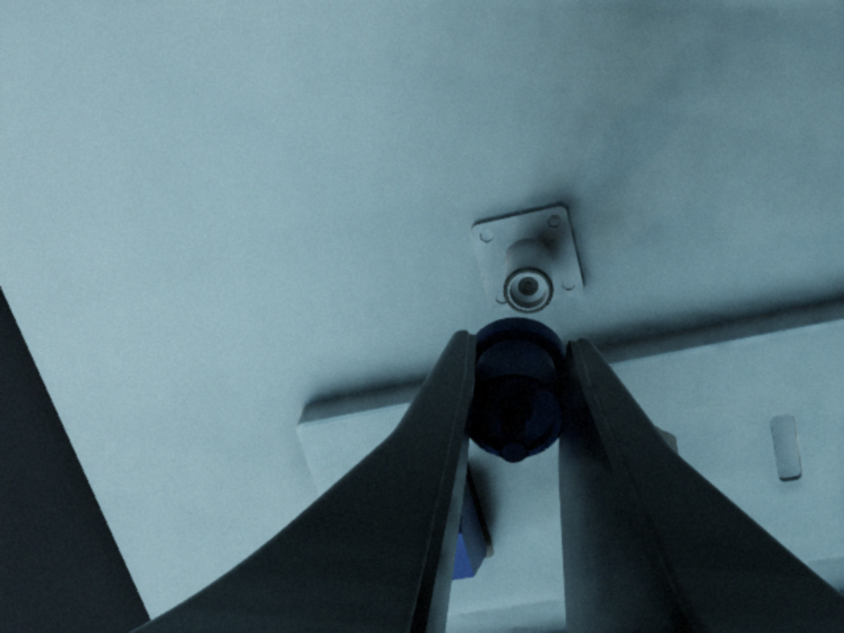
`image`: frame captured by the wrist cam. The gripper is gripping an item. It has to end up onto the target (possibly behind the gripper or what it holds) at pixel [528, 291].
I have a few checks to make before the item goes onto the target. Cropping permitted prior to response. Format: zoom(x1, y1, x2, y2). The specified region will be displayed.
zoom(390, 250, 650, 510)
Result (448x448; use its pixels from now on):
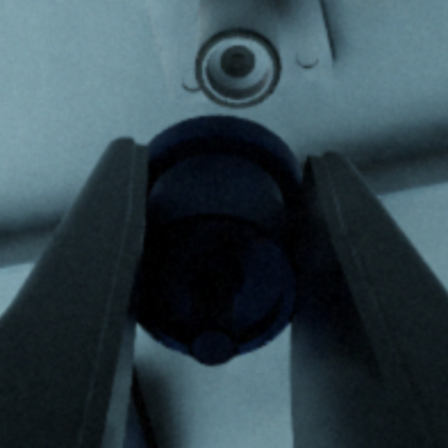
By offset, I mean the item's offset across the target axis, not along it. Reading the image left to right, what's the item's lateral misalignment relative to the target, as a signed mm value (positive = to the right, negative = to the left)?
-2 mm
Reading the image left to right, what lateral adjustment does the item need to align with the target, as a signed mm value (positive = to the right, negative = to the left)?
+2 mm
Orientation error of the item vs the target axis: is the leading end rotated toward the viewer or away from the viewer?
toward
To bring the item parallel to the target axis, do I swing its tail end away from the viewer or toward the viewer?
toward
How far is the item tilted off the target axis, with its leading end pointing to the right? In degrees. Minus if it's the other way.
0
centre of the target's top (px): [237, 70]
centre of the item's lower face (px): [216, 186]
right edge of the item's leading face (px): [304, 187]
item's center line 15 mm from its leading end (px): [214, 290]
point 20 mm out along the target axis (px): [238, 157]
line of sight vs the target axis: 22°
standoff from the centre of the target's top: 26 mm
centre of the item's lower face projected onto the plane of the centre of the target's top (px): [218, 69]
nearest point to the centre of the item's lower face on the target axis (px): [238, 188]
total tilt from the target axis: 6°
